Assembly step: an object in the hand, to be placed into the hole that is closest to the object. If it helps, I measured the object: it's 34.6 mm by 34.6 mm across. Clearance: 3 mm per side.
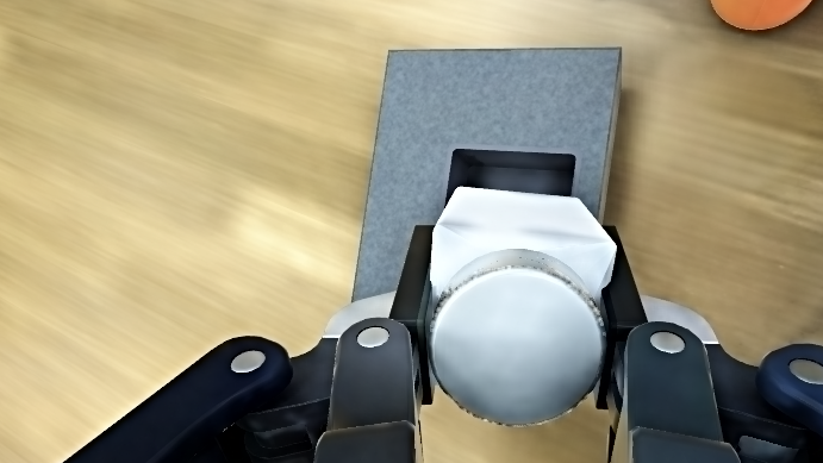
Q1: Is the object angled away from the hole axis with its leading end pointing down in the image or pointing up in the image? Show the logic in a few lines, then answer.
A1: Leading end at (510, 251)
50 mm back along its center line: (514, 320)
If it were straight, that would be at (459, 214)
The difference has a component of 103.9 px down in the image
At about 5.09 px/mm, that's 103.9 / 5.09 = 20.4 mm
Its back end leans asin(20.4 / 50) = 24° that way, so its leading end points up in the image
Answer: Up
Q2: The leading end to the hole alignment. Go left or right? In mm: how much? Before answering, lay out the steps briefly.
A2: Leading end at (510, 251), hole at (503, 213)
Gap along the axis ≈ 14.3 mm
Pushed straight in, it lands at (520, 258)
Its miss has a component of 16.0 px right
Scale that way ≈ 3.11 px/mm
Offset = 16.0 / 3.11 = 5.1 mm
Answer: Left, 5.1 mm
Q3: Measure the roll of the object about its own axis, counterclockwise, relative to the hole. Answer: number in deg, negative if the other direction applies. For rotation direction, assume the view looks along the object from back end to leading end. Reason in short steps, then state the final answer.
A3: Across its leading end, its midline runs from (451, 245) to (571, 257)
Matched to the hole, that would run from (451, 246) to (571, 257)
So it's rolled about 1° clockwise
Answer: -1
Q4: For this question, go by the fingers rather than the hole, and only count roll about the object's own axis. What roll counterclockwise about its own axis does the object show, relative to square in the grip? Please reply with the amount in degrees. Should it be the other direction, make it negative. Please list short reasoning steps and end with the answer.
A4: Across its leading end, its midline runs from (451, 245) to (571, 257)
Square in the fingers, that would run from (451, 251) to (571, 251)
So it's rolled about 6° clockwise
Answer: -6
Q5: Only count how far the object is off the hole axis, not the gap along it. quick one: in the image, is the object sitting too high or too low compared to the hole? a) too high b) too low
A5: b
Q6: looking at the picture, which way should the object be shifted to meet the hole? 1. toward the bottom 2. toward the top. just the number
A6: 2
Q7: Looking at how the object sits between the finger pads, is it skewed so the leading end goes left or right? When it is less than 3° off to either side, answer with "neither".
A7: neither
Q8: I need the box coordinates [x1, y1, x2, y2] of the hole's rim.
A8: [435, 148, 576, 284]
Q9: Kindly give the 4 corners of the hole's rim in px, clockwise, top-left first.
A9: (453, 148), (576, 154), (558, 284), (435, 269)
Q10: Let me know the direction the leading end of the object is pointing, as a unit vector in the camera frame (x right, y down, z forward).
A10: [0.07, -0.35, 0.93]
